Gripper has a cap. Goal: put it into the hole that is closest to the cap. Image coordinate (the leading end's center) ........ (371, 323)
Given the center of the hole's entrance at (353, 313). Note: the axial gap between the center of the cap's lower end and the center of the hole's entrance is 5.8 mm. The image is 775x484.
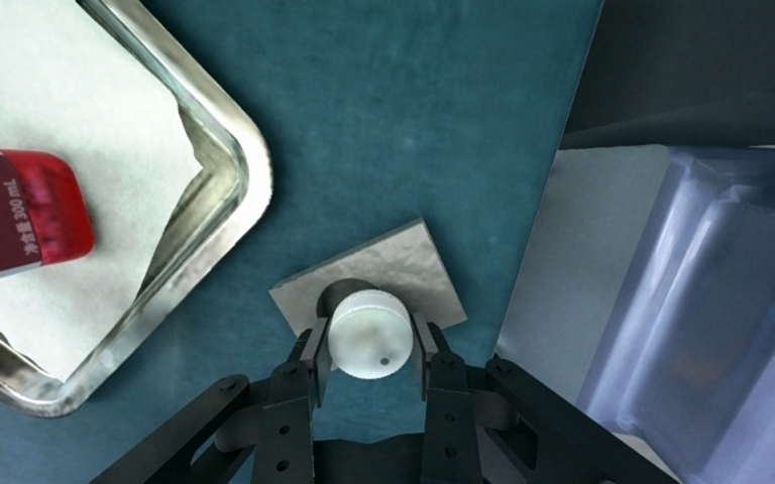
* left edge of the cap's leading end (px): (333, 316)
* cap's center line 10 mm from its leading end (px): (370, 335)
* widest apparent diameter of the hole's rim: 75 px
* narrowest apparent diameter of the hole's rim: 66 px
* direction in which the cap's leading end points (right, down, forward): [-0.05, -0.28, 0.96]
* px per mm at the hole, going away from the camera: 1.6
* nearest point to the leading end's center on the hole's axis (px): (351, 318)
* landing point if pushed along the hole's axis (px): (372, 317)
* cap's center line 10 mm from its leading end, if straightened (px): (368, 334)
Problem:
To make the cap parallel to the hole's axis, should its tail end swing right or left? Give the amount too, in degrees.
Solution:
5.8° left
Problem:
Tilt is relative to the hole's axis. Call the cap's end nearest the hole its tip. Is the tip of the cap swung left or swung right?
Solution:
It's swung left.
